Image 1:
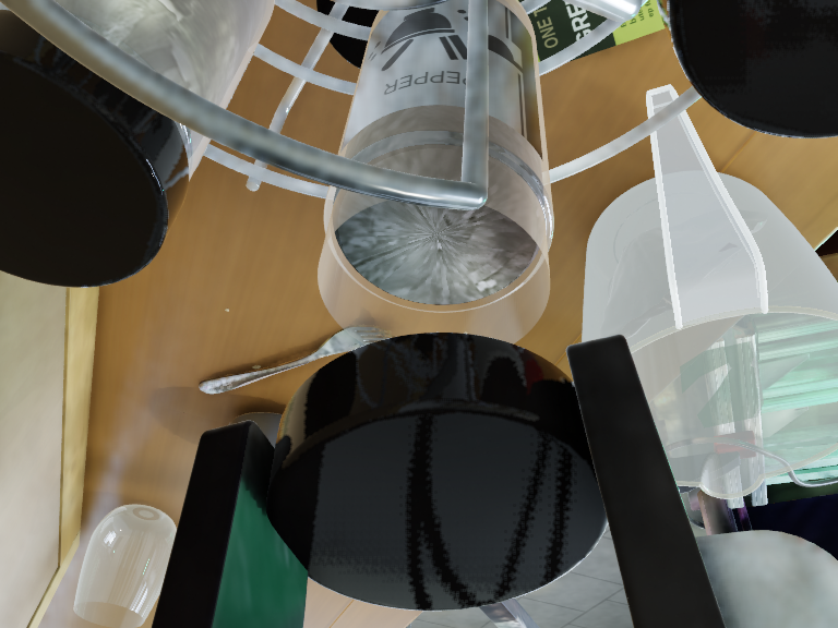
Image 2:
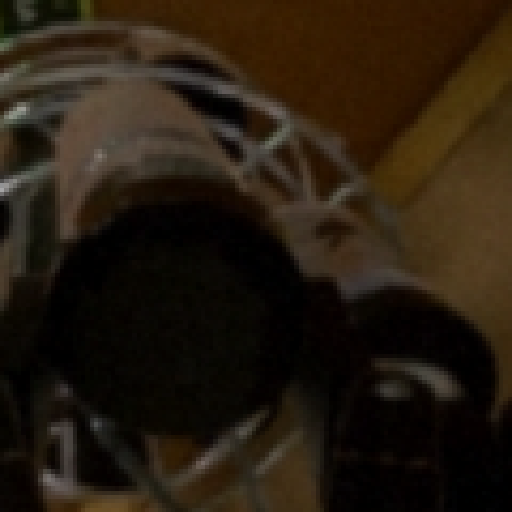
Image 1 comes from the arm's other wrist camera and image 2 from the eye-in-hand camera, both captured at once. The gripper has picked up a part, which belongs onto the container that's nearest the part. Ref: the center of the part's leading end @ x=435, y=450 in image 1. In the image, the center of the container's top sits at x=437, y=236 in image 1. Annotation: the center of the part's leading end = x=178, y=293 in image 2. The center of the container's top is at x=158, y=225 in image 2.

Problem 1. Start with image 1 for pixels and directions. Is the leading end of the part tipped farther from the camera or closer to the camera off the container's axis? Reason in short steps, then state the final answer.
If it were straight, the part would be seen about 57° from end-on
It's seen about 50° from end-on
Its back end leans 57 - 50 = 7° closer to the camera, so its leading end points farther from the camera
=> Farther
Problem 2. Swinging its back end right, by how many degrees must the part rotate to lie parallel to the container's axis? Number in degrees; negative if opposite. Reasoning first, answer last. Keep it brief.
Leading end at x=435, y=450
10 mm back along its center line: x=438, y=509
If it were straight, that would be at x=432, y=514
The difference has a component of 6.1 px right
At about 7.57 px/mm, that's 6.1 / 7.57 = 0.8 mm
Its back end leans asin(0.8 / 10) = 5° that way, so its leading end points left
=> -5
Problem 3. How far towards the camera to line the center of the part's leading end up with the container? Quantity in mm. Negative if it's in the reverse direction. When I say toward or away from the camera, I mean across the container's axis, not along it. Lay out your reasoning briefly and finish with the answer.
Image 1: leading end at x=435, y=450, container at x=437, y=236
Image 2: leading end at x=178, y=293, container at x=158, y=225
Let g be the gap along the axis, d the offset away from image 1's camera, and s the offset to the right in image 1
s ≈ 2.2 mm
In image 1 it looks 30.3 mm out along the axis: 0.64 g + 0.77 d - 0.01 s = 30.3
In image 2 it looks 12.4 mm out along the axis: 0.32 g - 0.74 d - 0.59 s = 12.4
Solving: g = 45.8 mm, d = 1.3 mm
=> 1.3
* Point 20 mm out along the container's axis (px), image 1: x=431, y=313
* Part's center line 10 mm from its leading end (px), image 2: x=178, y=321
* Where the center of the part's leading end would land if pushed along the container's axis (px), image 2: x=151, y=217
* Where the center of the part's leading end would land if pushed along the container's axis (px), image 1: x=448, y=242
